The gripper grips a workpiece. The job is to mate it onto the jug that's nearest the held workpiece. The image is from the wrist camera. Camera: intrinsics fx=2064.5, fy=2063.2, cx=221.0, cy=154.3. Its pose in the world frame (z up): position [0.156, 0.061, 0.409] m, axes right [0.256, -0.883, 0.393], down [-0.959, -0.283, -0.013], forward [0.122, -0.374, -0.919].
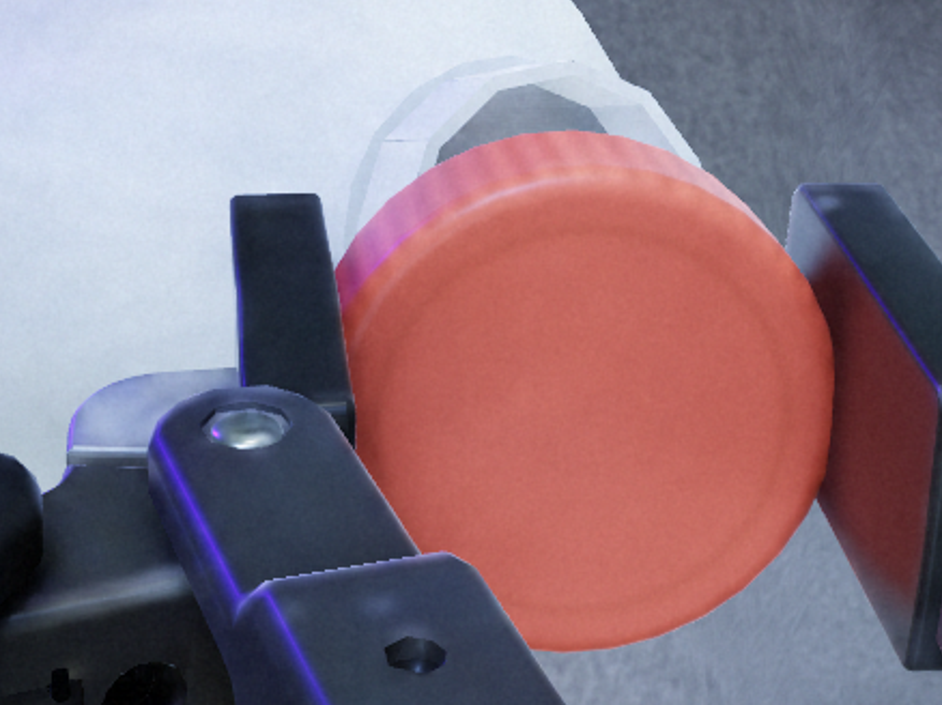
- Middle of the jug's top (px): [563, 241]
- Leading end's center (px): [552, 361]
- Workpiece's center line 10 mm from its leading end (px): [574, 409]
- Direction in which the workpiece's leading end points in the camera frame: [-0.01, -0.27, 0.96]
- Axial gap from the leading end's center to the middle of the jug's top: 21.4 mm
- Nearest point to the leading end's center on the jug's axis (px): [701, 248]
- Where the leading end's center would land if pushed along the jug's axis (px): [425, 343]

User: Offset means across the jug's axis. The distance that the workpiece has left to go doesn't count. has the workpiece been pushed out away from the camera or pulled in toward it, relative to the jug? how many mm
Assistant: pulled in toward the camera, 13.7 mm

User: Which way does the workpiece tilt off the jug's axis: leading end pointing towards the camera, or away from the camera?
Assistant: Away

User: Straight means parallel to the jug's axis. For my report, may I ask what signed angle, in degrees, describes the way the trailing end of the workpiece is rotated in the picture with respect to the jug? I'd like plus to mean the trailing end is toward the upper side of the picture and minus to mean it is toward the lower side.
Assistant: -18.7°

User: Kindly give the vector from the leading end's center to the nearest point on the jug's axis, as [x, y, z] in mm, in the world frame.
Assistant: [12.8, -11.6, 0.0]

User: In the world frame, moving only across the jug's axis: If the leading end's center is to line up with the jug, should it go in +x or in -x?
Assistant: +x

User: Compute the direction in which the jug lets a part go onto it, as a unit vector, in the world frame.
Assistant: [0.00, 0.00, -1.00]

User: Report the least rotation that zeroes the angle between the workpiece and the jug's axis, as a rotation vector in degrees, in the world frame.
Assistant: [16, 22, 0]
